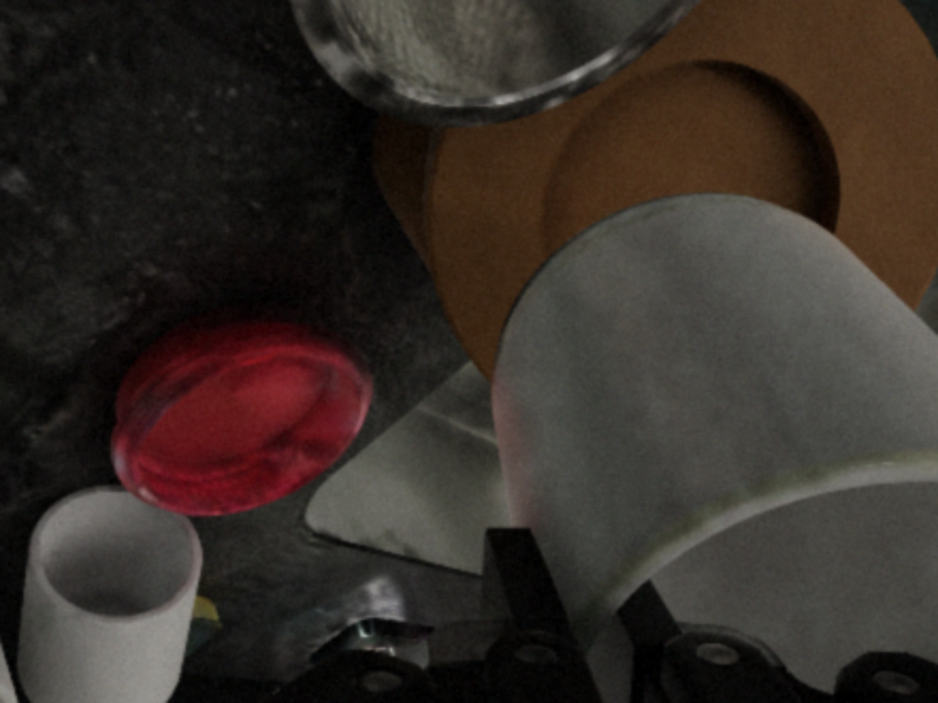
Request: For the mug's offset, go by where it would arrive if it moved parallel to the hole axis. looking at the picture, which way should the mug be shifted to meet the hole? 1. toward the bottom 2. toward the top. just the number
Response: 2
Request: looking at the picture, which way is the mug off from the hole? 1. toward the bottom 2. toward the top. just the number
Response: 1
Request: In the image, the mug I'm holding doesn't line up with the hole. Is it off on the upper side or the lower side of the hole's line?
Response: lower
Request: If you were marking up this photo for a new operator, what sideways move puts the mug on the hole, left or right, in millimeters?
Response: Right, 23 mm
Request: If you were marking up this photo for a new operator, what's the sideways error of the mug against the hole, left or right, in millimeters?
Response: Left, 23 mm
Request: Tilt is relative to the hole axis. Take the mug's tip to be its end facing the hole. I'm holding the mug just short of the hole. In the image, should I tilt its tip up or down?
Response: Down
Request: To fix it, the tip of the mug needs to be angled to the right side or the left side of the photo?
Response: It needs to be angled to the right side.
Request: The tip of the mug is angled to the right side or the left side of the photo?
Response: It is angled to the left side.
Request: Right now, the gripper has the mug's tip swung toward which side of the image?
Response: Left
